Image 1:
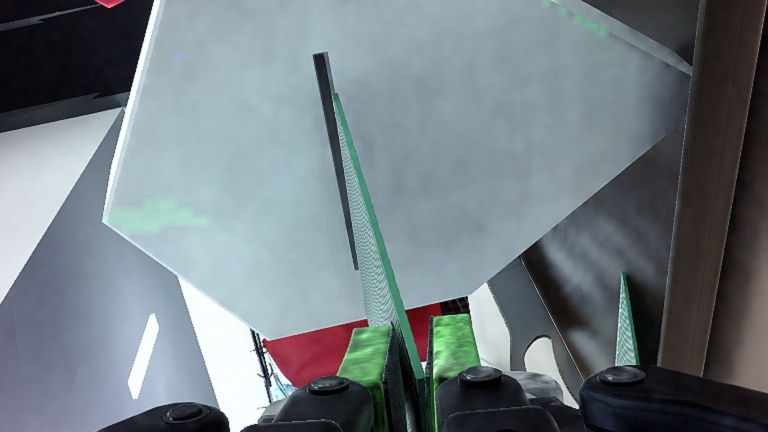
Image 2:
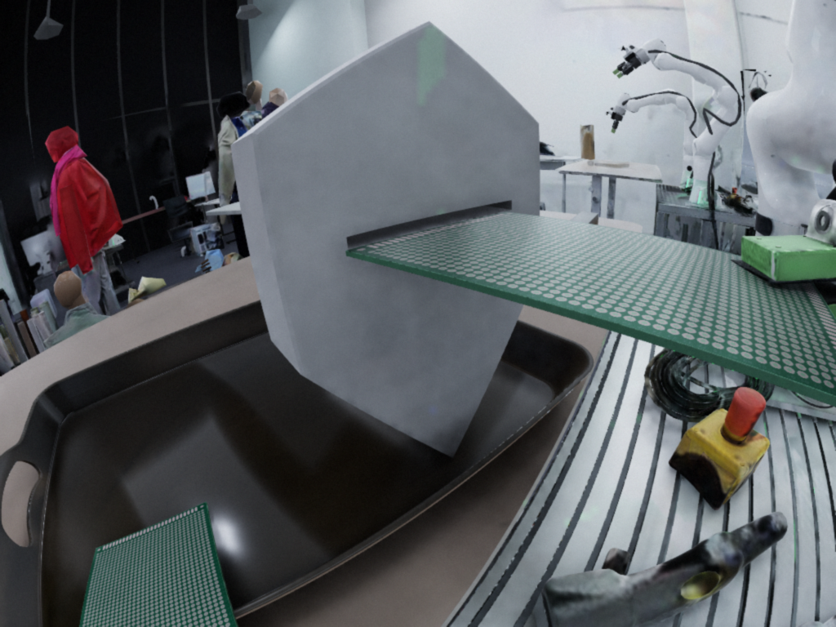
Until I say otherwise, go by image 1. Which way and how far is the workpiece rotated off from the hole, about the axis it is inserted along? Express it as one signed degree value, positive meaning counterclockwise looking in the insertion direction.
-2°
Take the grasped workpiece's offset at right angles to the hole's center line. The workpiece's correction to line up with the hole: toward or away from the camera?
Toward
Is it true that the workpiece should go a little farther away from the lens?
No
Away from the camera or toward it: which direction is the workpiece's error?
Away from the camera.
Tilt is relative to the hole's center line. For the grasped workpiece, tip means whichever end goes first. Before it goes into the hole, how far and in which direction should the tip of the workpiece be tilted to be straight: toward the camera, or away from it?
5° toward the camera
